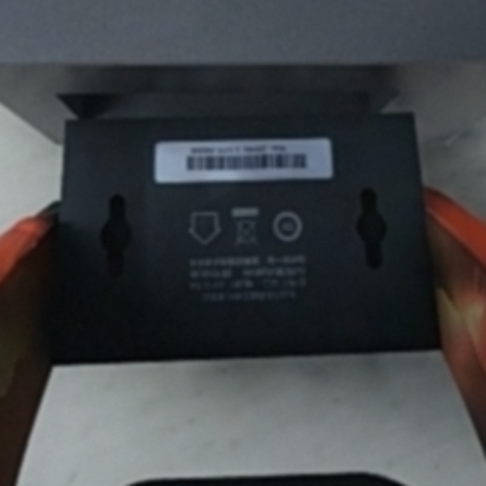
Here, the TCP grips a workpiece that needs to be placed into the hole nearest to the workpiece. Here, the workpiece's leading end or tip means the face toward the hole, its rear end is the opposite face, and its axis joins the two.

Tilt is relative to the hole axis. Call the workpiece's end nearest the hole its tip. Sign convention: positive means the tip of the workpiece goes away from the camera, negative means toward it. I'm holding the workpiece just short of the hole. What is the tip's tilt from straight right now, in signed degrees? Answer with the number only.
-4
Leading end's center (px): (240, 125)
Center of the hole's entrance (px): (229, 108)
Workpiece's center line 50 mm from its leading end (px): (246, 336)
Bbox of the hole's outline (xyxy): [54, 91, 400, 122]
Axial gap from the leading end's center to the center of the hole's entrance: 0.0049 m
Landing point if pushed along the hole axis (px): (240, 107)
